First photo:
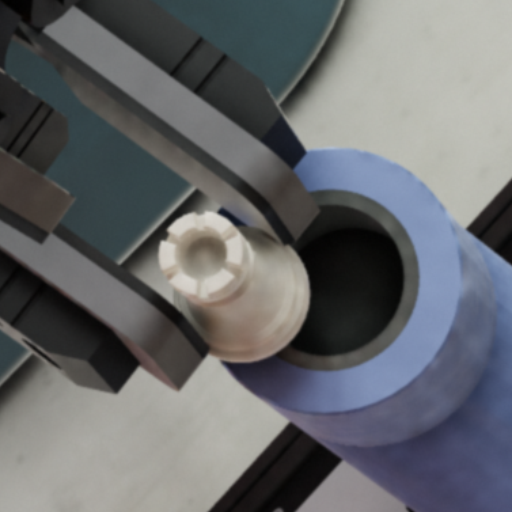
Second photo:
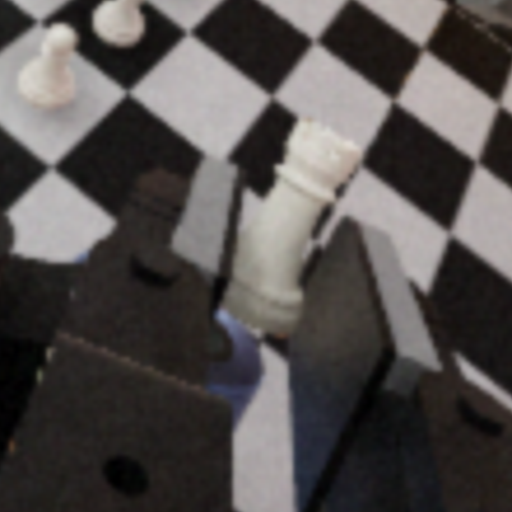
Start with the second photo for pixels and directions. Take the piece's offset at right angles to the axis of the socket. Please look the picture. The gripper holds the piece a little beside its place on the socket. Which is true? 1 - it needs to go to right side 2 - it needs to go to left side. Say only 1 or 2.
2
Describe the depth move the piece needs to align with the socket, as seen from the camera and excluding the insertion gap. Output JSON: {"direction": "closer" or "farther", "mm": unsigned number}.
{"direction": "farther", "mm": 4}
